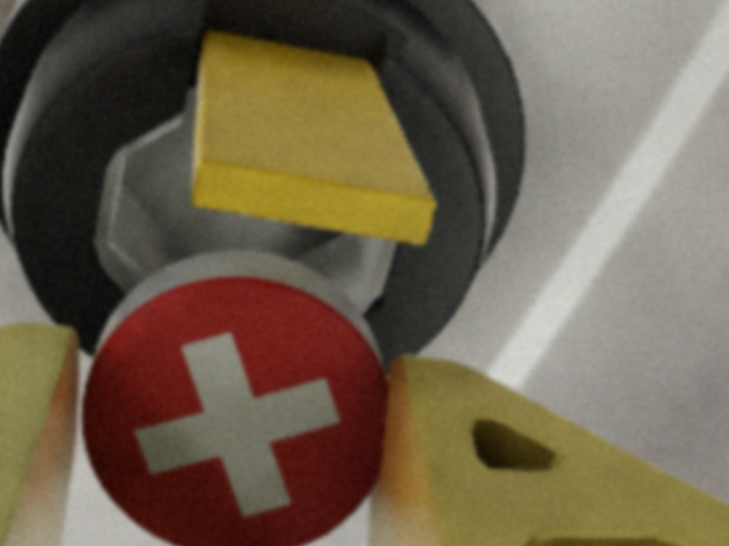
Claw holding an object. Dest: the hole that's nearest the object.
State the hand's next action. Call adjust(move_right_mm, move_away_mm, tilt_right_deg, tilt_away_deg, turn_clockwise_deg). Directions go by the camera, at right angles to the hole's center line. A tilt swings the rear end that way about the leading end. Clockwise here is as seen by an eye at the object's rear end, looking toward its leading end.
adjust(0.0, 0.0, -1, 20, 0)
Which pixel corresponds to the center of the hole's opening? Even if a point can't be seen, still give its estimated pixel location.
(243, 253)
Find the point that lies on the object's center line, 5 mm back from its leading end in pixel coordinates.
(237, 411)
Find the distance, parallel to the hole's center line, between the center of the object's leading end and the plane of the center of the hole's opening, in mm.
17.7 mm
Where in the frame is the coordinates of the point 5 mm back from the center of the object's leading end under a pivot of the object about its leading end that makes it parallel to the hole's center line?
(235, 430)
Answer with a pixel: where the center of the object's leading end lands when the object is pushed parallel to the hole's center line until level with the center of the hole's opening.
(243, 253)
